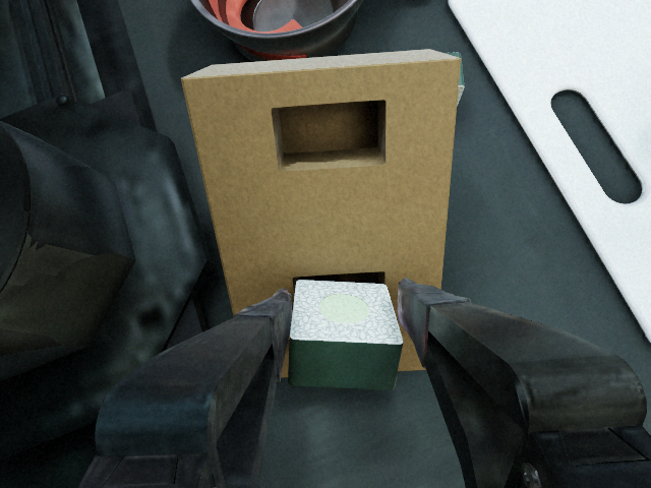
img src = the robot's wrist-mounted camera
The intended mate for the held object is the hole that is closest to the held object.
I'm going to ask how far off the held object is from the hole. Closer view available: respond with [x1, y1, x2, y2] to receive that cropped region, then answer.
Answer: [280, 230, 440, 390]
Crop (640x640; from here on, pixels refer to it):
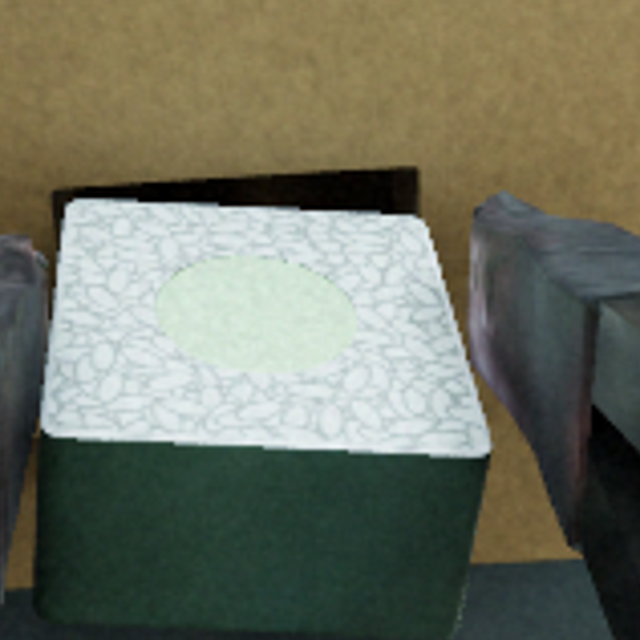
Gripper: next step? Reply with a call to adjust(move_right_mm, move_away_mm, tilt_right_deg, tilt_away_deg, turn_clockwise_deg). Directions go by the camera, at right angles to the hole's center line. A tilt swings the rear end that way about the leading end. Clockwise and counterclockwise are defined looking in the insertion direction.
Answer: adjust(0.3, -1.6, 0, 3, -8)
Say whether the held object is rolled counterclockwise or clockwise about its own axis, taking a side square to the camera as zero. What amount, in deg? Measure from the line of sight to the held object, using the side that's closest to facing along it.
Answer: 8° clockwise
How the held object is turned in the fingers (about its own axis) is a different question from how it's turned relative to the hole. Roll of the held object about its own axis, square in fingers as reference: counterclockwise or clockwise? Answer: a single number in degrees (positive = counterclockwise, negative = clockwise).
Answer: -7
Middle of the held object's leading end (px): x=237, y=291
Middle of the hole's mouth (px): x=239, y=264
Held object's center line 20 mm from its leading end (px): x=246, y=413
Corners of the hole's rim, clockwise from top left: x=49, y=187, x=419, y=165, x=418, y=337, x=70, y=357
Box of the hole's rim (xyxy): [49, 165, 419, 357]
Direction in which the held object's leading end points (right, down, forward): [-0.01, -0.44, 0.90]
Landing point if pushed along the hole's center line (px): x=237, y=276
